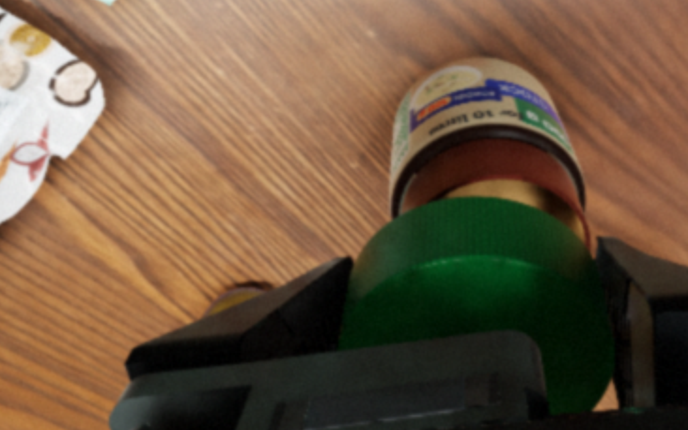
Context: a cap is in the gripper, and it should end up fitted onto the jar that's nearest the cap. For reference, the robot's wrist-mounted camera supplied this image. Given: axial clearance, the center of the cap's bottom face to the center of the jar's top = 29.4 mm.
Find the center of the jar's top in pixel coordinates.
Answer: (496, 254)

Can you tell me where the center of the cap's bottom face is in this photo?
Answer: (474, 300)

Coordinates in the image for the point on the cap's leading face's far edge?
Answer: (488, 388)

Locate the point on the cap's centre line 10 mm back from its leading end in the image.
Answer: (475, 327)

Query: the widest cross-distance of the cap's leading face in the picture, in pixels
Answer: 253 px

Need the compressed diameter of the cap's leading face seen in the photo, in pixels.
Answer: 193 px

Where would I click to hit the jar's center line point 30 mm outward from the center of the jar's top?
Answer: (508, 324)

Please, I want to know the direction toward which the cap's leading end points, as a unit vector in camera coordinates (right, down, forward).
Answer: [0.00, -0.48, 0.88]

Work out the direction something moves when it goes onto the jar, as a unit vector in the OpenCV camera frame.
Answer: [-0.07, -0.48, 0.87]

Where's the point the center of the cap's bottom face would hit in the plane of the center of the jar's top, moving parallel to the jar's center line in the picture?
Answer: (466, 233)

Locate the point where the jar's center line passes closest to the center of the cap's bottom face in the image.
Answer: (508, 322)

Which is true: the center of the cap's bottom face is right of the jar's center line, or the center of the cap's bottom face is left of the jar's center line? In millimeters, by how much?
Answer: left, 8.3 mm

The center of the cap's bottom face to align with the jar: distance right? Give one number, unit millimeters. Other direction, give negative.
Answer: 8.3

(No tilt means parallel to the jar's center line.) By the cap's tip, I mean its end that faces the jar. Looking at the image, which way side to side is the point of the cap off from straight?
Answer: Right

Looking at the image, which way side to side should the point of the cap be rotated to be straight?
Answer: Left

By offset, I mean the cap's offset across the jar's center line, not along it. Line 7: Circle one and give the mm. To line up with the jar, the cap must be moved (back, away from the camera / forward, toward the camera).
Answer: Back, away from the camera, 9.8 mm

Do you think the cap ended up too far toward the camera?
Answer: Yes
